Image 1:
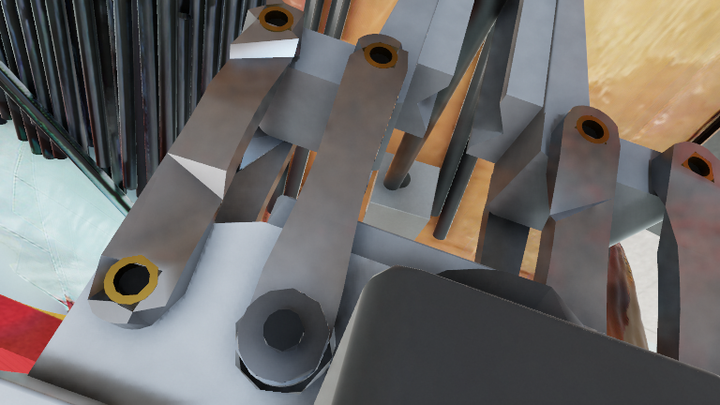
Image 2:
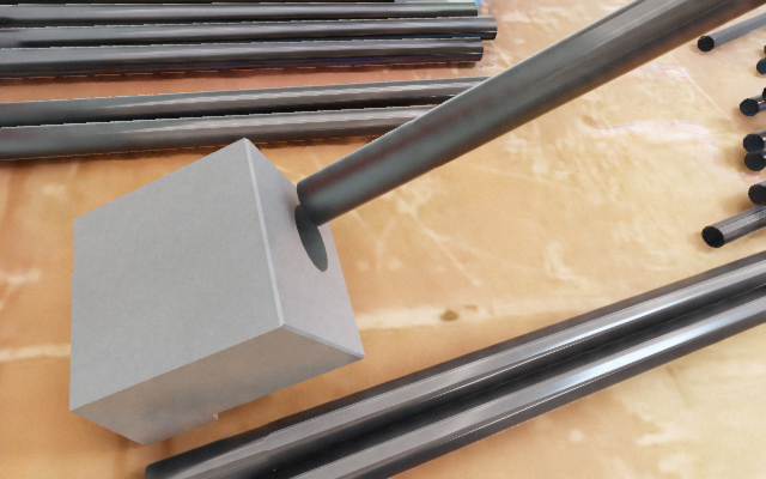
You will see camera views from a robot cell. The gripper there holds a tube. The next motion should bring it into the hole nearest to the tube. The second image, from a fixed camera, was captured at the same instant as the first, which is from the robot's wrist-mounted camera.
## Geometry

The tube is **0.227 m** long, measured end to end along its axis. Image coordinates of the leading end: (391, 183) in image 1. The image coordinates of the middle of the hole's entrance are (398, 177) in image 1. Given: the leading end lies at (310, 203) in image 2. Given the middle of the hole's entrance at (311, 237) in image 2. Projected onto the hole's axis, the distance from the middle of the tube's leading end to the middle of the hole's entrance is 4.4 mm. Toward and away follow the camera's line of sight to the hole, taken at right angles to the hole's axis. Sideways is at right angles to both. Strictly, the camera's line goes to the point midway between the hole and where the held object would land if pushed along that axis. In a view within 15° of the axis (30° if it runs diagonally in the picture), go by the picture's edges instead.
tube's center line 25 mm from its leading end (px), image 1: (398, 168)
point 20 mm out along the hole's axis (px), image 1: (404, 162)
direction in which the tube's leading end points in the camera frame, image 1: [-0.10, 0.30, 0.95]
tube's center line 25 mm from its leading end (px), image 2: (410, 151)
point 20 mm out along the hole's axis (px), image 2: (389, 204)
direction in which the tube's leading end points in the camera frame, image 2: [-0.87, 0.41, 0.26]
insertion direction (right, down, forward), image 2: [-0.91, 0.38, 0.15]
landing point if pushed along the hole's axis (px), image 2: (292, 211)
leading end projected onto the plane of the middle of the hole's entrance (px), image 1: (390, 186)
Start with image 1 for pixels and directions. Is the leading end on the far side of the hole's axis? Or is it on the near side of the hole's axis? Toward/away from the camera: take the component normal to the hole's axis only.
near side
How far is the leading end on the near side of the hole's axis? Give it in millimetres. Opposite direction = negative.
8.4
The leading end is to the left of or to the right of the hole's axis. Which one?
left
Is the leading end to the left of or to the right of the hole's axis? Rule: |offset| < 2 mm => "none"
left
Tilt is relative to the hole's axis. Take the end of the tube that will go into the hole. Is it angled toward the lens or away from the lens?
Away from the lens
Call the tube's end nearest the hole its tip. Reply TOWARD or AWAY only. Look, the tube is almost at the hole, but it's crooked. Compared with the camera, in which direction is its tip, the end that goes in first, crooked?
AWAY
